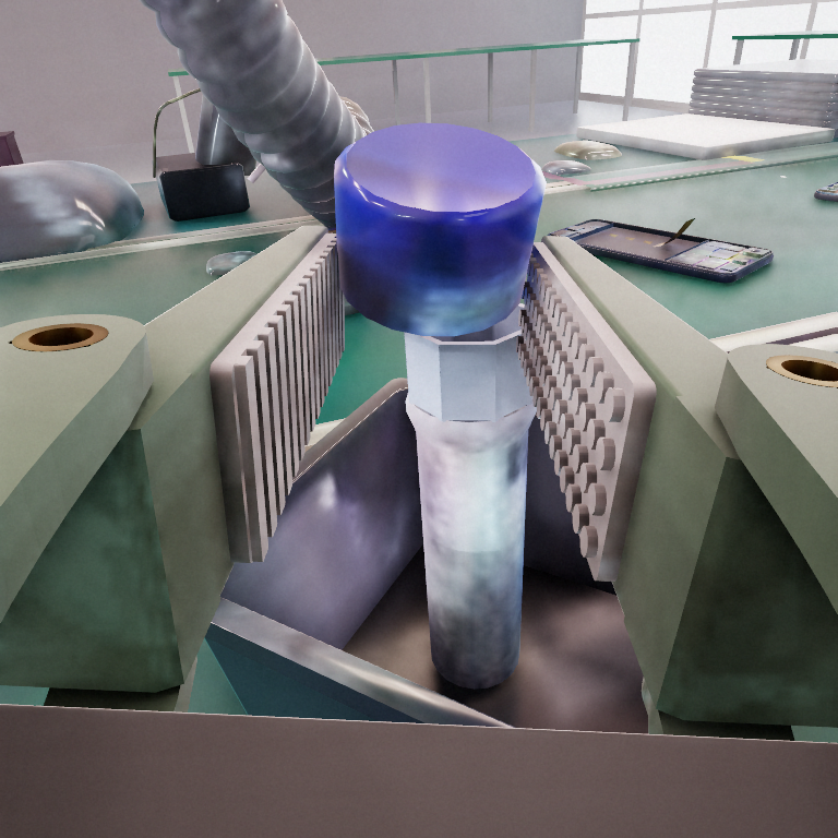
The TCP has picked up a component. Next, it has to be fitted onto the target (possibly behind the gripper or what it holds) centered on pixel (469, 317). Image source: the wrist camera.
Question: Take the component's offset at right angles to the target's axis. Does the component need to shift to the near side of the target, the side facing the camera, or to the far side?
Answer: far

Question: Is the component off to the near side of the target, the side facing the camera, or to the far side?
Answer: near

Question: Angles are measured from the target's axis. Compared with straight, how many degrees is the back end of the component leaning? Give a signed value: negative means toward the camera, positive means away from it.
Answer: -16°

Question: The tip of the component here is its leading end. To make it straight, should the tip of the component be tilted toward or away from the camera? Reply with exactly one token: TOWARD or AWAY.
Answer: TOWARD

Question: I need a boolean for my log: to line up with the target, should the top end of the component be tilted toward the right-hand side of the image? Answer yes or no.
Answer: no

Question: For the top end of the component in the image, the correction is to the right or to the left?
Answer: left
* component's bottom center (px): [431, 276]
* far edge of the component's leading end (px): [434, 227]
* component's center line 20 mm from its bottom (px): [440, 172]
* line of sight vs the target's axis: 68°
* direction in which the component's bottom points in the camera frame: [-0.06, 0.68, 0.73]
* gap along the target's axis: 14 mm
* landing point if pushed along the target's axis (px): [434, 345]
